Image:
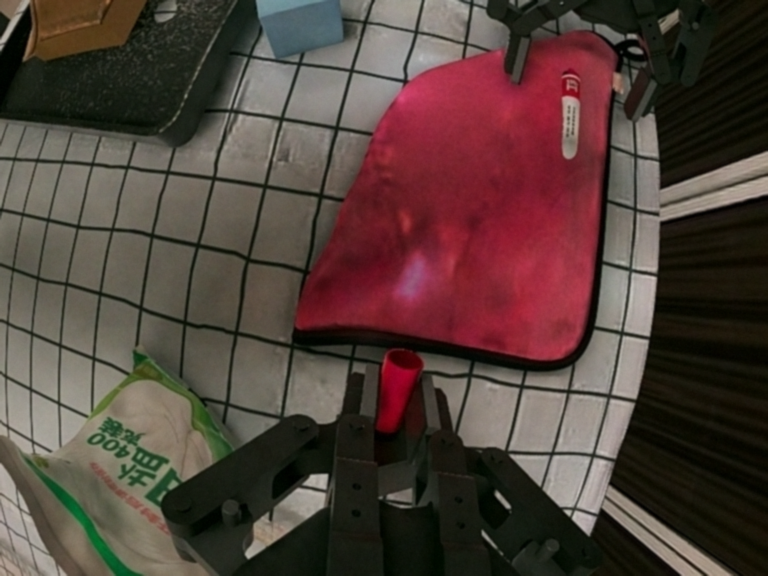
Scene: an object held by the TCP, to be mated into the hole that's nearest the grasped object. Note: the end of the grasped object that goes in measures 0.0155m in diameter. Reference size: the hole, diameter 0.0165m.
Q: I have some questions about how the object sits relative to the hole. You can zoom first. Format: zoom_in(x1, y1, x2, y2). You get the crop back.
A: zoom_in(300, 320, 430, 450)
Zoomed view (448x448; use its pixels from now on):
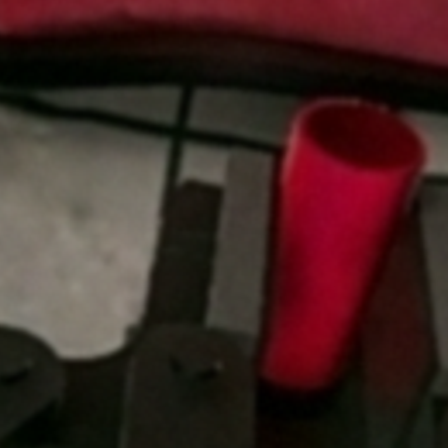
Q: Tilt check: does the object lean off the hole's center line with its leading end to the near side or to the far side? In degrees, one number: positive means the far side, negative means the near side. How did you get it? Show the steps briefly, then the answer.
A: Leading end at [292, 357]
30 mm back along its center line: [348, 180]
If it were straight, that would be at [347, 193]
The difference has a component of 12.7 px to the far side
At about 5.03 px/mm, that's 12.7 / 5.03 = 2.5 mm
Its back end leans asin(2.5 / 30) = 5° that way, so its leading end points to the near side
Answer: -5
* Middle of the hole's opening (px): [288, 374]
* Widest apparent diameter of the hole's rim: 122 px
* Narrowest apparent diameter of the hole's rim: 86 px
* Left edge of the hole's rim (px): [230, 354]
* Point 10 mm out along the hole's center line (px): [305, 324]
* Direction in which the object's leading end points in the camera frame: [-0.23, 0.90, 0.36]
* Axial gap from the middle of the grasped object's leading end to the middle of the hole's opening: 3.1 mm
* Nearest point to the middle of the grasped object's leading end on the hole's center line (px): [293, 359]
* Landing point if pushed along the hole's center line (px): [287, 372]
